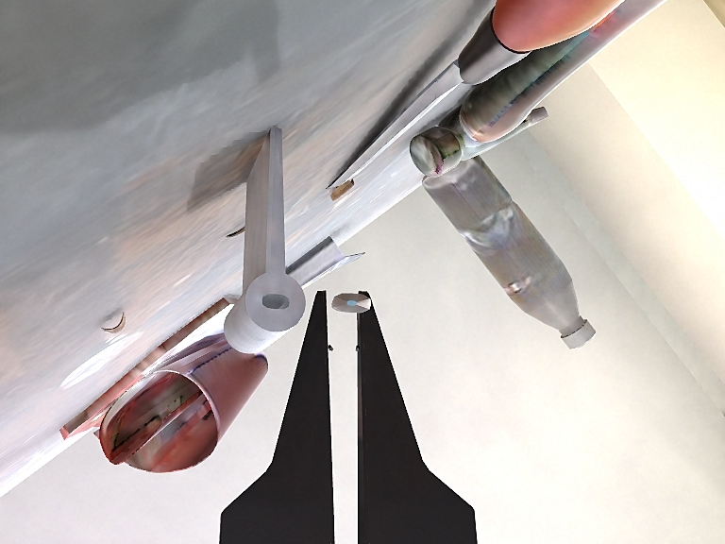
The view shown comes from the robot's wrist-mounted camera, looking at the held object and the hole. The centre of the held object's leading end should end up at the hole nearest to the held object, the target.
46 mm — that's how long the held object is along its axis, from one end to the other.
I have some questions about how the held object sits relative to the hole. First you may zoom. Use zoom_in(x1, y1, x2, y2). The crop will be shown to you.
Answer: zoom_in(160, 110, 460, 410)
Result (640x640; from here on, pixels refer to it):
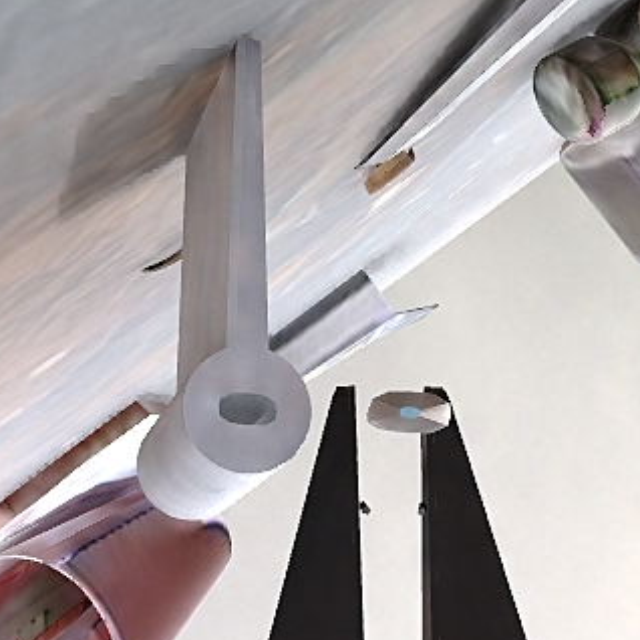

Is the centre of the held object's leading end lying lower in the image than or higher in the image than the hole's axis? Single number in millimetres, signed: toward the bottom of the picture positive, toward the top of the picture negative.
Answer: 4.7

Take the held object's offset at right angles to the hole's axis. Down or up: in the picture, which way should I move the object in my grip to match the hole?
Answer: up

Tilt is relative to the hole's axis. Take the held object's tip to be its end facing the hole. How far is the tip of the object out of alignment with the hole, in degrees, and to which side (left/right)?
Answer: 15 degrees, right

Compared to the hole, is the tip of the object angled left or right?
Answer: Right.

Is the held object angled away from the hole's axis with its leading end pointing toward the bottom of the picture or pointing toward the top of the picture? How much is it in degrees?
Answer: 11° up

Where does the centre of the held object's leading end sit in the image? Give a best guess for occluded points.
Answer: [394, 416]

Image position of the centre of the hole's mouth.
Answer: [247, 409]

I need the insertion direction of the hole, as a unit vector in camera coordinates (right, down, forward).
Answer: [-0.31, 0.23, 0.92]

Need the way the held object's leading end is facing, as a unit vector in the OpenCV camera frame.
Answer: [-0.04, 0.05, 1.00]

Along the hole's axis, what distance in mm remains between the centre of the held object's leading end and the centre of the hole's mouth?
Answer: 22.7 mm

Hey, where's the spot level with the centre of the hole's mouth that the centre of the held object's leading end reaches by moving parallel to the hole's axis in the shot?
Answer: [327, 462]
